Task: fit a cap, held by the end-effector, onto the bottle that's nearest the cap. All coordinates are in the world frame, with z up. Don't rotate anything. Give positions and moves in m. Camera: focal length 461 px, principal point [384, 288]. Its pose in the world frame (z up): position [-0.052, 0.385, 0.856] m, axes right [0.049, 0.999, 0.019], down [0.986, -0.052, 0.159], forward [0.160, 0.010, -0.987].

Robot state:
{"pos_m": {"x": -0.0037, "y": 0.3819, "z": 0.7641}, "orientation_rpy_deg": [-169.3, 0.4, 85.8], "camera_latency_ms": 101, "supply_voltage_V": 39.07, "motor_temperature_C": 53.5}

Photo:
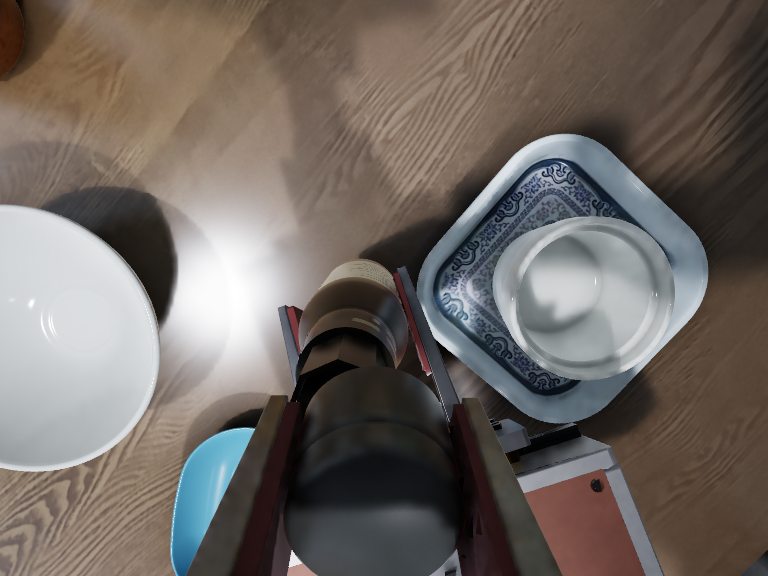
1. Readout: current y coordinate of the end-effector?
0.3819 m
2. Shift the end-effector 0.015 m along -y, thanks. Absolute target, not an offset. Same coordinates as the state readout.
{"x": -0.0037, "y": 0.3669, "z": 0.7641}
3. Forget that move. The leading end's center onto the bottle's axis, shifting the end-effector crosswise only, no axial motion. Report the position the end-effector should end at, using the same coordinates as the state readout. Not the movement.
{"x": -0.0038, "y": 0.3734, "z": 0.7641}
